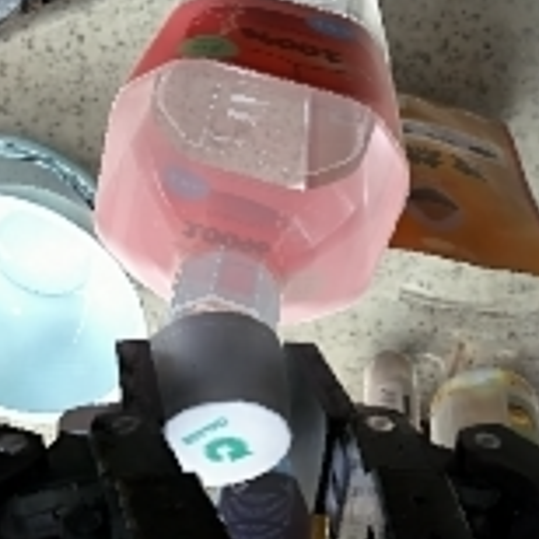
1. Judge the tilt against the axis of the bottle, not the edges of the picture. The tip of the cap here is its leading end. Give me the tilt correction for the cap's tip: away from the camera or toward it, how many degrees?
Away from the camera, 3.5°
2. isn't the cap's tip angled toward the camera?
yes
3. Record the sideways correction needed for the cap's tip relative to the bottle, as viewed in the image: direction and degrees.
Right, 14.9°
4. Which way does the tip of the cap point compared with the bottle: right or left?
Left
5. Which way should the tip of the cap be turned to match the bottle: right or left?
Right
